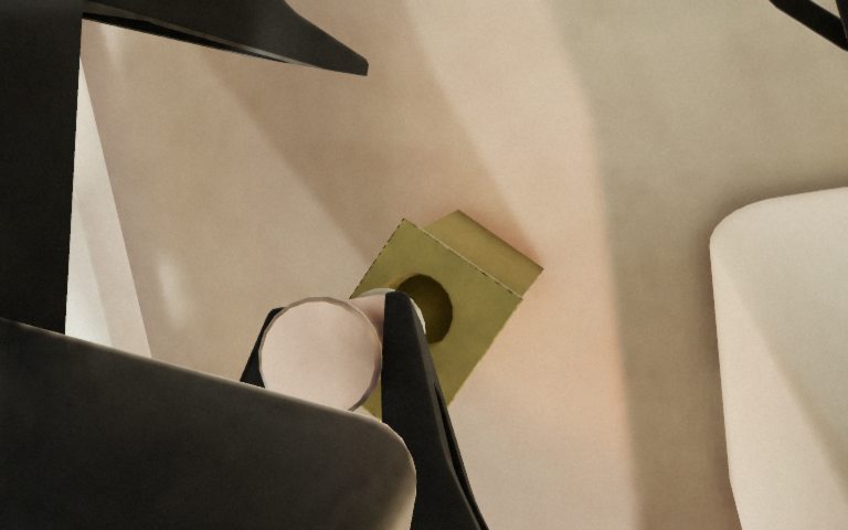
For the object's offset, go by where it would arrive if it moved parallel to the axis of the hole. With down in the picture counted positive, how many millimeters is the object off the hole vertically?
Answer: 3 mm
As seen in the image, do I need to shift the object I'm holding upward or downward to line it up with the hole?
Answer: upward
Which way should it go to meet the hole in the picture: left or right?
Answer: Right
